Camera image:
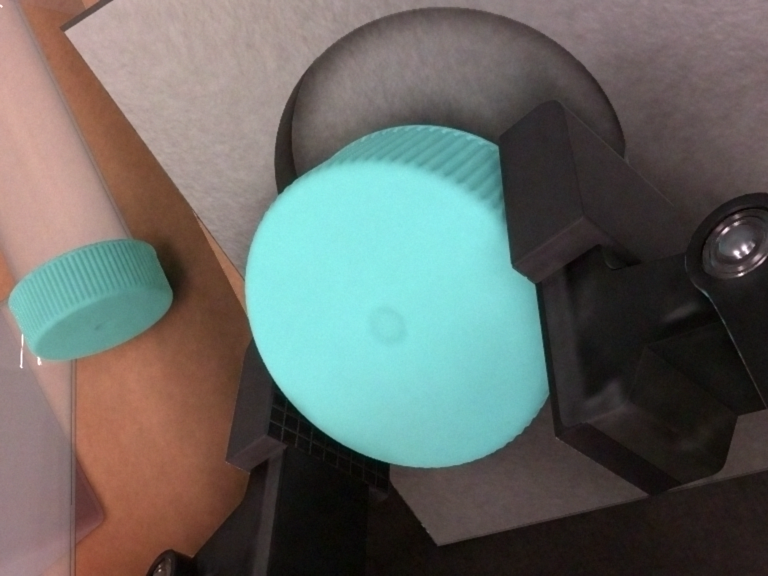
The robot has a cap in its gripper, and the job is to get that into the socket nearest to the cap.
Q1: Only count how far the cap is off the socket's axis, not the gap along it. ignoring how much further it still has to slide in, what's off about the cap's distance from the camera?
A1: it's too far
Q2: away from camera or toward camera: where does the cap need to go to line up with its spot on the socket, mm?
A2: toward camera, 8.2 mm
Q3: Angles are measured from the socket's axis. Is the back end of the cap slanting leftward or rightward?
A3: It slants leftward.
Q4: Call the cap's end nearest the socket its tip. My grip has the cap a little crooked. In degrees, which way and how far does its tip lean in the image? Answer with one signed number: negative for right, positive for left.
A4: -15°
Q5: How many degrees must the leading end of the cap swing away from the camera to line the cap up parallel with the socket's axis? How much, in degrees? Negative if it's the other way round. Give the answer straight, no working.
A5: -7
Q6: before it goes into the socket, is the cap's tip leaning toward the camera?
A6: no
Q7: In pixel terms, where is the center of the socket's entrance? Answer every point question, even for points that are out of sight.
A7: (445, 186)
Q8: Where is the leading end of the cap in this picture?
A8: (430, 280)
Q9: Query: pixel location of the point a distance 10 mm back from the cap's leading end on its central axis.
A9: (396, 315)
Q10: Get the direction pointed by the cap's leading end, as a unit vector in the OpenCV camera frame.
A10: [0.40, -0.37, 0.84]
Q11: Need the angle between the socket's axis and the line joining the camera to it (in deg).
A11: 28°
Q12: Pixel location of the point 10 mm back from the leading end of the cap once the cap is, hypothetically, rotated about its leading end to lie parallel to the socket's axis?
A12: (418, 333)
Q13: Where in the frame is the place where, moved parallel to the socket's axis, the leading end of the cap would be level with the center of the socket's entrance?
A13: (438, 247)
